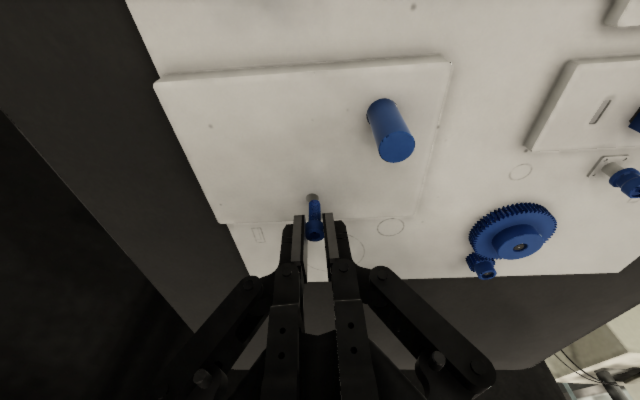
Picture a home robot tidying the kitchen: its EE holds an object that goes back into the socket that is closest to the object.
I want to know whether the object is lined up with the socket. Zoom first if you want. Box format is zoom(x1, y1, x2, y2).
zoom(260, 160, 360, 260)
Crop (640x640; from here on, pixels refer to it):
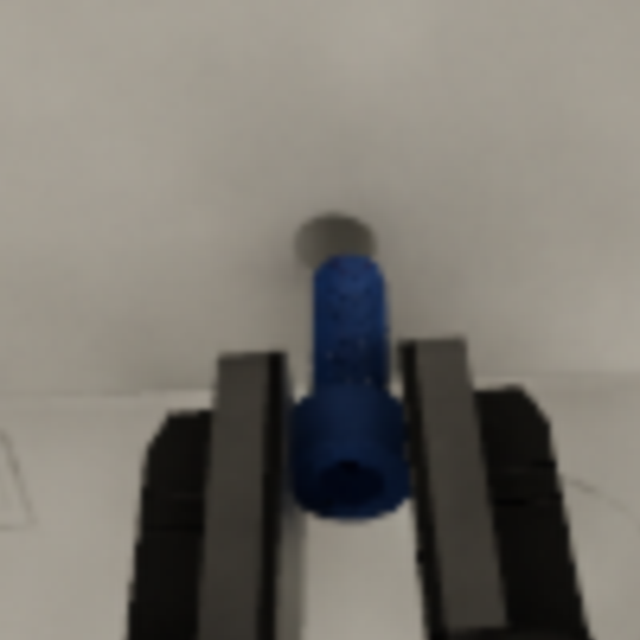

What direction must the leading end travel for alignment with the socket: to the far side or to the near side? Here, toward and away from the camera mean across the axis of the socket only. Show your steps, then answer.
Leading end at [349, 281], socket at [334, 246]
Gap along the axis ≈ 3.4 mm
Pushed straight in, it lands at [350, 260]
Its miss has a component of 13.9 px to the far side
Scale that way ≈ 6.71 px/mm
Offset = 13.9 / 6.71 = 2.1 mm
Answer: Near side

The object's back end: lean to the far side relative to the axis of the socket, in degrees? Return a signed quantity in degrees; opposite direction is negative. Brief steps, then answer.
If it were straight, the object would be seen about 43° from end-on
It's seen about 45° from end-on
Its back end leans 45 - 43 = 2° to the far side, so its leading end points to the near side
Answer: +2

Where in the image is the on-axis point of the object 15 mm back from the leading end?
[349, 383]

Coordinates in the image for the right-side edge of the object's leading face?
[387, 281]

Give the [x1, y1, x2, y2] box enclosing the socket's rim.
[294, 215, 374, 276]

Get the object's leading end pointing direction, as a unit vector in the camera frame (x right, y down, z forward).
[-0.02, -0.70, 0.72]

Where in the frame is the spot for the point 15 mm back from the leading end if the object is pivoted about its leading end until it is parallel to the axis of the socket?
[346, 380]

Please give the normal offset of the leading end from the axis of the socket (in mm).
2.7 mm

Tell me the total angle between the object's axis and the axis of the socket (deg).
3°
